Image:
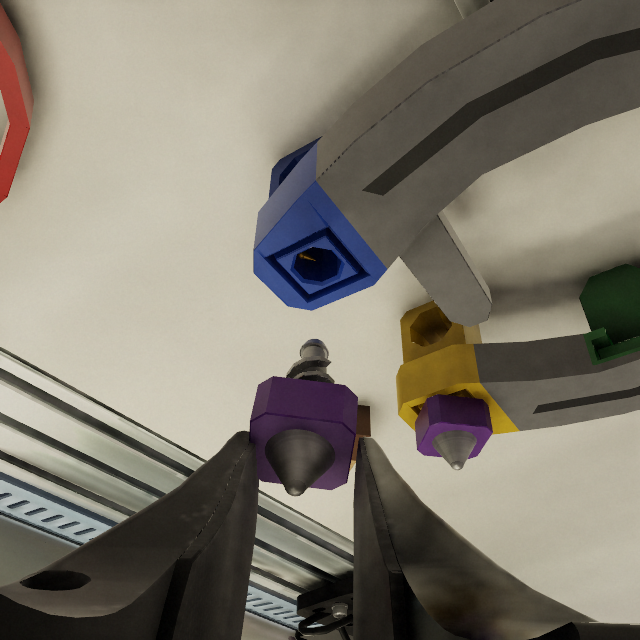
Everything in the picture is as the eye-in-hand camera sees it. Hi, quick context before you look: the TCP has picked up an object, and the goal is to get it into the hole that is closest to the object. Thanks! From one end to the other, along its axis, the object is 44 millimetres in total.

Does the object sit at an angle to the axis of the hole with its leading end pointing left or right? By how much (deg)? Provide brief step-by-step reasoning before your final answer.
Leading end at (315, 346)
30 mm back along its center line: (302, 438)
If it were straight, that would be at (311, 455)
The difference has a component of 9.9 px left
At about 4.75 px/mm, that's 9.9 / 4.75 = 2.1 mm
Its rear end leans asin(2.1 / 30) = 4° that way, so its leading end points right
So: right, 4 deg
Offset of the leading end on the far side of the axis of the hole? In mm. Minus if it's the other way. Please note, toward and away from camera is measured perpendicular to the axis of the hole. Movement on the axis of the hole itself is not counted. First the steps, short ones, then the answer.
Leading end at (315, 346), hole at (317, 266)
Gap along the axis ≈ 24.5 mm
Pushed straight in, it lands at (317, 275)
Its miss has a component of 8.3 px farther from the camera
Scale that way ≈ 2.71 px/mm
Offset = 8.3 / 2.71 = 3.1 mm
So: 3.1
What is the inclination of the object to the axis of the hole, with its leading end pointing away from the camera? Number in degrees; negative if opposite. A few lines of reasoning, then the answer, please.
If it were straight, the object would be seen about 51° from end-on
It's seen about 40° from end-on
Its rear end leans 51 - 40 = 11° closer to the camera, so its leading end points farther from the camera
So: 11
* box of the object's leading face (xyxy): [302, 336, 327, 356]
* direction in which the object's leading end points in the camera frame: [0.08, -0.61, 0.79]
